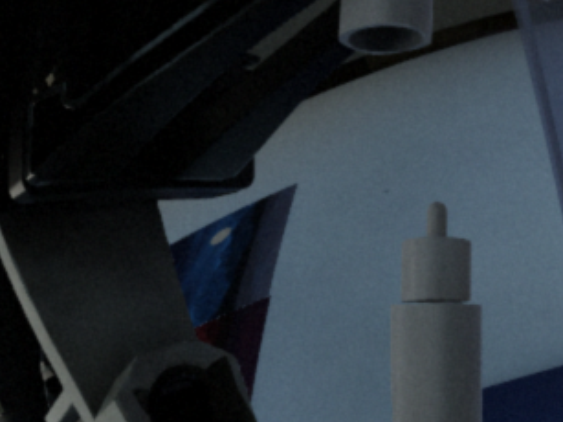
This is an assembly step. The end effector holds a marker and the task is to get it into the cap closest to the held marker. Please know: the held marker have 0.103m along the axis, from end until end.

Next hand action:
Swing the marker's rear end 9.7° away from the viewer, pivoting on its leading end. Shift the marker 7.9 mm to the left and 1.5 mm toward the viewer. Then push it straight in.

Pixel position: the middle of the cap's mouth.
[385, 39]

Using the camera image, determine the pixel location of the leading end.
[437, 201]

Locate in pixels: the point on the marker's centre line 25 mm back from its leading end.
[436, 367]

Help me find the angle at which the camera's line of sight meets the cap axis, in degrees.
68.2°

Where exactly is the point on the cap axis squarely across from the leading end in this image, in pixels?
[383, 202]

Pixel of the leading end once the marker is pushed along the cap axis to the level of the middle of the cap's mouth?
[438, 42]
